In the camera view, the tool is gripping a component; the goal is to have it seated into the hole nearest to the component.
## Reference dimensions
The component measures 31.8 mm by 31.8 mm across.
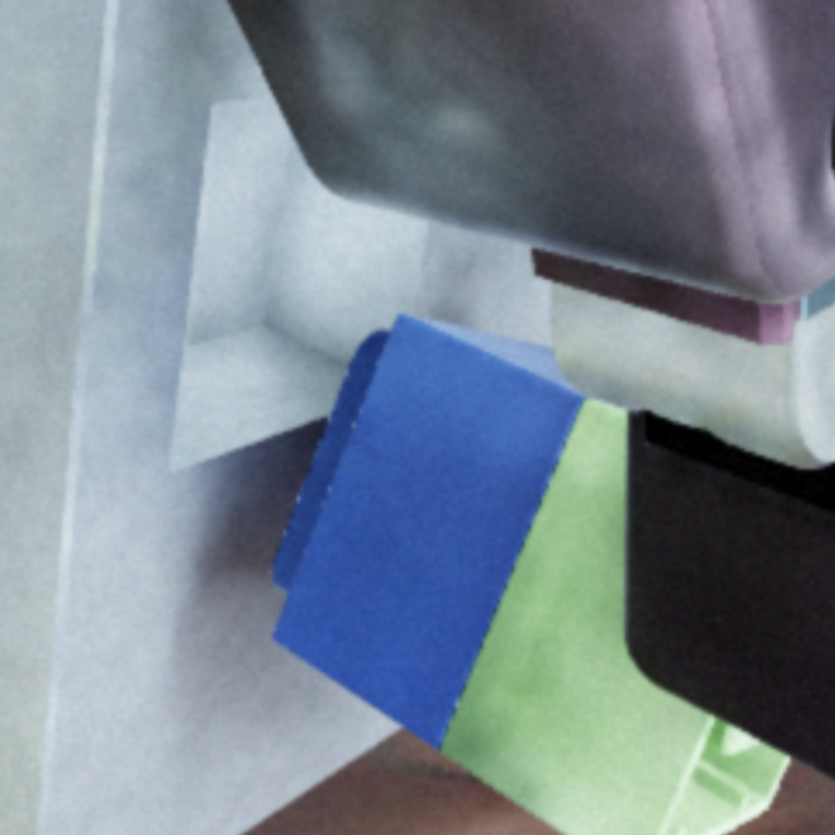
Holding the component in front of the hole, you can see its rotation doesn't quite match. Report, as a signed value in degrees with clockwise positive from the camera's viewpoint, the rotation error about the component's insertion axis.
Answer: +18 degrees

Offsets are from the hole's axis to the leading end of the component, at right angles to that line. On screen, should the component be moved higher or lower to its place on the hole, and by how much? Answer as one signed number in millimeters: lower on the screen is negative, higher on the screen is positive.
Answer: +14.3 mm

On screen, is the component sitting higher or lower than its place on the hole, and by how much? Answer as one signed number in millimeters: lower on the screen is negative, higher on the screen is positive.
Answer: -14.3 mm

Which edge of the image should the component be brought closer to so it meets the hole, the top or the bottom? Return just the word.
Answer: top

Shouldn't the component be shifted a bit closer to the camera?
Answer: Yes

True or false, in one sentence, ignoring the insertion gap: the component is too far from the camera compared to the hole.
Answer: True, it is too far from the camera.
